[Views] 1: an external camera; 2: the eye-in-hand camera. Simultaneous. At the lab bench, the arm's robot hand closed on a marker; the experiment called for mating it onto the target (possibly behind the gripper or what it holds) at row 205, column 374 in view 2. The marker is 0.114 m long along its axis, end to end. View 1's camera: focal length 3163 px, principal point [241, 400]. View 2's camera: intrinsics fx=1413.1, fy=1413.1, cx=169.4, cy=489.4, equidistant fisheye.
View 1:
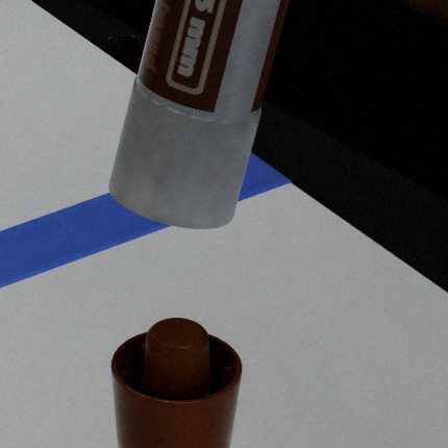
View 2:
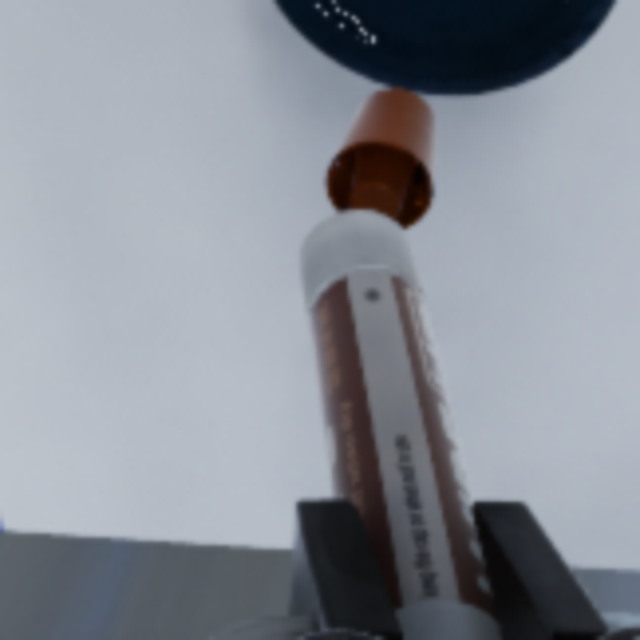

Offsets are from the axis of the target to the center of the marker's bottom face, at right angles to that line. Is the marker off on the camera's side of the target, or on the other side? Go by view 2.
the camera's side
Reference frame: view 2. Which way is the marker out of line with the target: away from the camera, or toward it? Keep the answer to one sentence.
It is out of line toward the camera.
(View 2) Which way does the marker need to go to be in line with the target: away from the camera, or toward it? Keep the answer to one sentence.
It needs to go away from the camera.
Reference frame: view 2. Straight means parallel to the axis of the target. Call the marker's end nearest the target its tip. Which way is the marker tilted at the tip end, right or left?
Left
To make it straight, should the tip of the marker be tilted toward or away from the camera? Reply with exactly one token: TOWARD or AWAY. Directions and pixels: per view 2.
TOWARD
